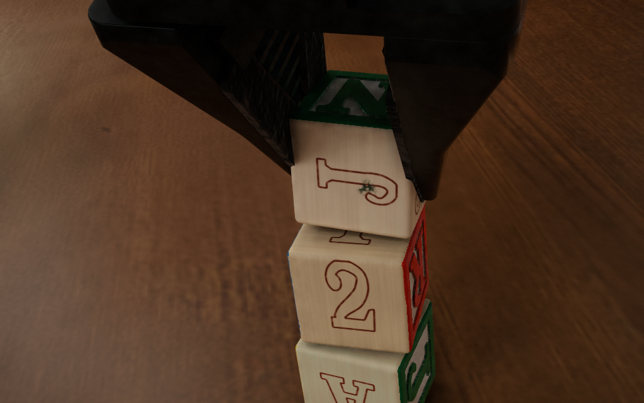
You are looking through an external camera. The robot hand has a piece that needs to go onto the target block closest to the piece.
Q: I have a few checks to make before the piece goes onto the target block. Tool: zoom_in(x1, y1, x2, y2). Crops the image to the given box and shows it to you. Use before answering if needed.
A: zoom_in(240, 20, 500, 280)
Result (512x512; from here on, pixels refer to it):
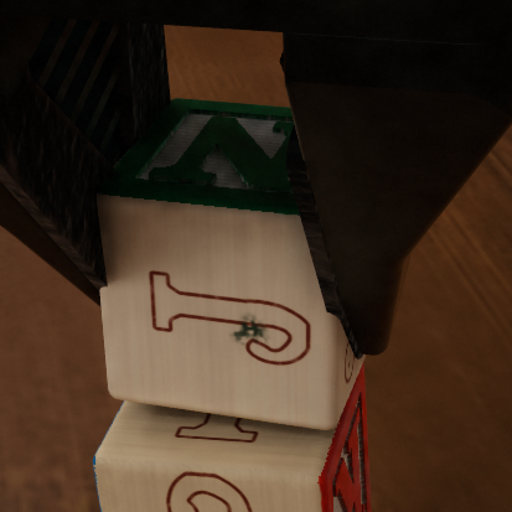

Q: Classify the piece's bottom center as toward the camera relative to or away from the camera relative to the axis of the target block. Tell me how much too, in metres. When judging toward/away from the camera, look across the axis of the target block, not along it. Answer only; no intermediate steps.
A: 0.0057 m away

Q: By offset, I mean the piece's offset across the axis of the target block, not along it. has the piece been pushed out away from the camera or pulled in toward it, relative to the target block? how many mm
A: pushed out away from the camera, 5.7 mm

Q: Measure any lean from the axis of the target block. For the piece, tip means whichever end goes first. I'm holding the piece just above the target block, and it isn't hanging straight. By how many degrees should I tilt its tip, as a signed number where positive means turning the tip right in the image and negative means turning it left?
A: 3°

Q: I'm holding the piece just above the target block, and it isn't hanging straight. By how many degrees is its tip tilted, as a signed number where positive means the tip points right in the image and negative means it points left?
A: -3°

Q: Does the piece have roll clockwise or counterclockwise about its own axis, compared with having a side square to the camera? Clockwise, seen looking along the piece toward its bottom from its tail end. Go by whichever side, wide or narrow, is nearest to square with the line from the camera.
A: clockwise

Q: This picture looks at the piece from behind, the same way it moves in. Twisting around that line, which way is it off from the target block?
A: Clockwise.

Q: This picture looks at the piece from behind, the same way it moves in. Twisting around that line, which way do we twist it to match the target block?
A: Counterclockwise.

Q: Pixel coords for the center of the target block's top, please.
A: (231, 399)

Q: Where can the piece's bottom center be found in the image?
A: (250, 357)

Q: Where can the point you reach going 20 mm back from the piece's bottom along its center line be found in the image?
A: (247, 223)

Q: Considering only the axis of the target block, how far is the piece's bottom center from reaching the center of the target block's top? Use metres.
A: 0.0027 m

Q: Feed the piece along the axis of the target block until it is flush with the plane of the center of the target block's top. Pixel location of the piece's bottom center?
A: (252, 374)

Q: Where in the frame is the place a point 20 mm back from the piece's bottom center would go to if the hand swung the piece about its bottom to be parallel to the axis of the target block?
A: (238, 223)
